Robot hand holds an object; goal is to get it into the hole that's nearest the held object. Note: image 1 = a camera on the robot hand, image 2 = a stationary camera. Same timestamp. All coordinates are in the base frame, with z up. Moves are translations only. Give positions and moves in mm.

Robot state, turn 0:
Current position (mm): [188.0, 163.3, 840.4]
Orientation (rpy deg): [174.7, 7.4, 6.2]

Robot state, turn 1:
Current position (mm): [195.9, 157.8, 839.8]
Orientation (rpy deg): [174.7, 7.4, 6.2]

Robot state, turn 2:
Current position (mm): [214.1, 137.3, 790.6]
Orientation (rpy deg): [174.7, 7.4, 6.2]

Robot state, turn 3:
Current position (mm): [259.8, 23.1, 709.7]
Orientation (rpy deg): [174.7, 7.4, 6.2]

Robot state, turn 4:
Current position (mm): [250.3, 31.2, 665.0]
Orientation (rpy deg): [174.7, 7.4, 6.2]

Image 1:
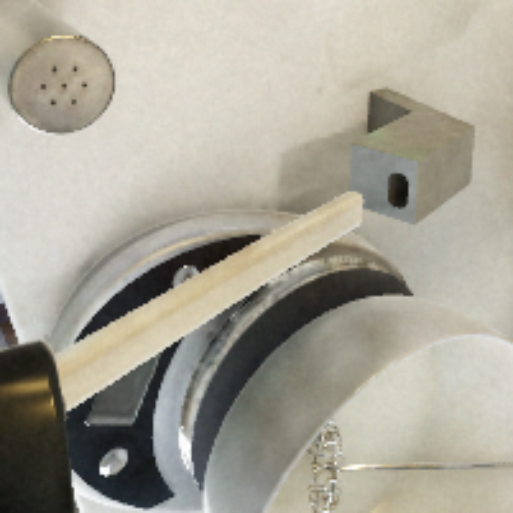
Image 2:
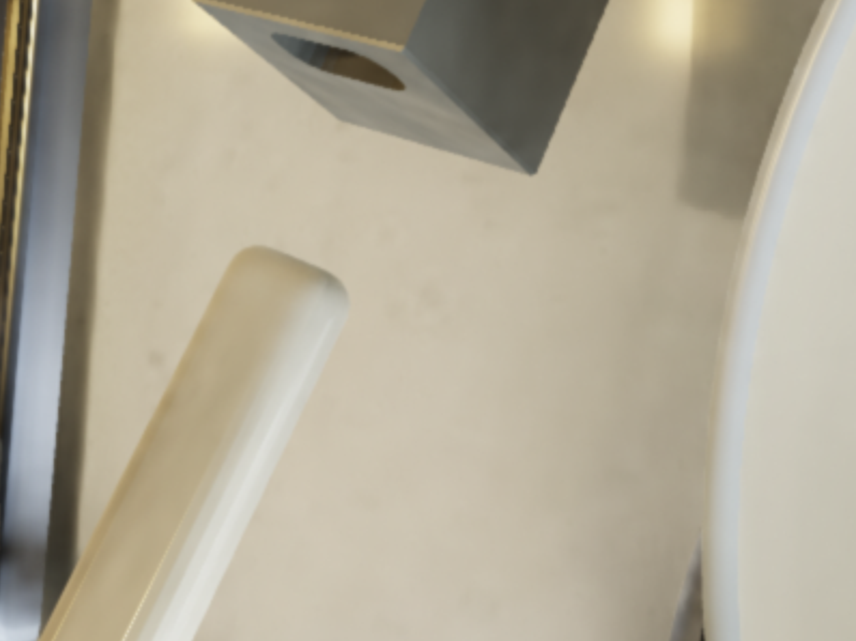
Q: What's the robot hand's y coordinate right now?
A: 31.2 mm

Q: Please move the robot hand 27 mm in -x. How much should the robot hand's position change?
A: [-27.0, 0.0, 0.0]

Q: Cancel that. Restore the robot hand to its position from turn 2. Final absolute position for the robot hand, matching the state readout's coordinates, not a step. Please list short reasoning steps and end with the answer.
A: Now at [250.3, 31.2, 665.0]
Move by [-36.2, 106.1, 125.6]
x: 250.3 - 36.2 = 214.1
y: 31.2 + 106.1 = 137.3
z: 665.0 + 125.6 = 790.6
=> [214.1, 137.3, 790.6]

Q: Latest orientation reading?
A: [174.7, 7.4, 6.2]
